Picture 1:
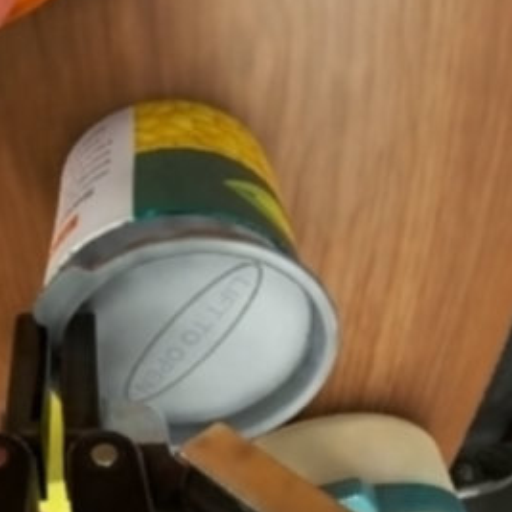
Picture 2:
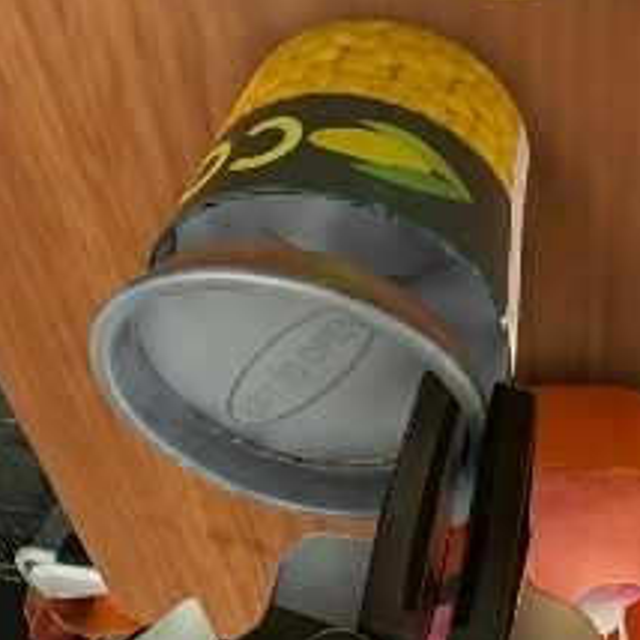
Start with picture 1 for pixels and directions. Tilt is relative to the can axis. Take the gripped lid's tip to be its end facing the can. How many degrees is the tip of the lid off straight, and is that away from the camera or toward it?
6°, away from the camera

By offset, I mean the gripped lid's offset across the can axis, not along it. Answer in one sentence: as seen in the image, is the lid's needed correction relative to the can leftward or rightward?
Its needed correction is leftward.

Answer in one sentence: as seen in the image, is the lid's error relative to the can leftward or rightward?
Its error is rightward.

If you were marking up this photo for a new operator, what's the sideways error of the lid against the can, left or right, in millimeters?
Right, 2.7 mm
